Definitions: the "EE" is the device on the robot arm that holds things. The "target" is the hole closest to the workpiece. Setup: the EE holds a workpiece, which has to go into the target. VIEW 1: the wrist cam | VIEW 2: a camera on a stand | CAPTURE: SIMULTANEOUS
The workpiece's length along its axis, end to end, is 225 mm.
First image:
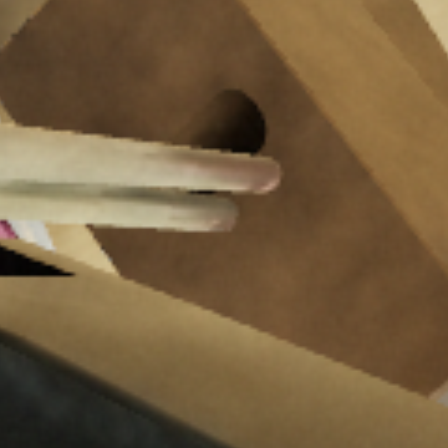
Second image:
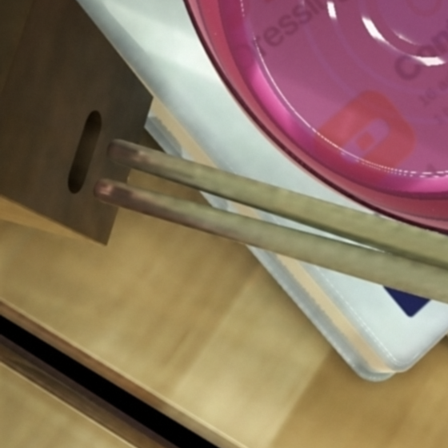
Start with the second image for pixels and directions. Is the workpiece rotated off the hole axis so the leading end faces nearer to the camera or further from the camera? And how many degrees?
Nearer, 3.0°

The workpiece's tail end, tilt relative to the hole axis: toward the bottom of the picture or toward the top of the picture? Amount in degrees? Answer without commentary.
Down, 1.5°

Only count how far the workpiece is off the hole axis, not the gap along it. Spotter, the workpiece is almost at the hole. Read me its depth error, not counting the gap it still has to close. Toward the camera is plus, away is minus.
+9.9 mm

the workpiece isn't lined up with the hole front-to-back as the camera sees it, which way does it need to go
back, away from the camera

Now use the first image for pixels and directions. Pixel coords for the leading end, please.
[248, 195]

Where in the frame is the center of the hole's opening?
[211, 147]

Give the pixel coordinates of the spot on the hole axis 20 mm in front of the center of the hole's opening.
[117, 146]

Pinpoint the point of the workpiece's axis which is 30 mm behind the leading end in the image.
[95, 181]

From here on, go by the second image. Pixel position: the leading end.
[102, 167]

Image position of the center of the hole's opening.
[85, 151]

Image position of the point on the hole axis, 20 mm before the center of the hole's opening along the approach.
[195, 181]

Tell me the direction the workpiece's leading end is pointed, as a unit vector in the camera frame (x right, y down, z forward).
[-0.96, -0.28, -0.05]

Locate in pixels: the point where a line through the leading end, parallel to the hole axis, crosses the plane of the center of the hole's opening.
[61, 156]

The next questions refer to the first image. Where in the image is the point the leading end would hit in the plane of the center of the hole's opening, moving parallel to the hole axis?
[278, 194]

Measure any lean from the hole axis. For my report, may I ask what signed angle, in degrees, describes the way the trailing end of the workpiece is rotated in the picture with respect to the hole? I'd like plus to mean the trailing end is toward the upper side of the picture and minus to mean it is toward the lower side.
+3.1°

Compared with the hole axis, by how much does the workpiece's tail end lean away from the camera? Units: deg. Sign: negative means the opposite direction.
+1.3
